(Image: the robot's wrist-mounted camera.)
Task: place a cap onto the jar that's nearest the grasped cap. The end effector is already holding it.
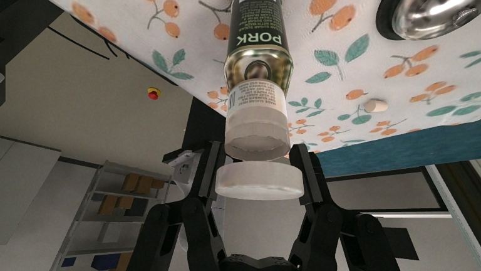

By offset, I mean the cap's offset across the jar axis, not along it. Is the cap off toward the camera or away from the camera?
toward the camera
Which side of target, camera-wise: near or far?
Near.
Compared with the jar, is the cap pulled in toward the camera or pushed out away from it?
Pulled in
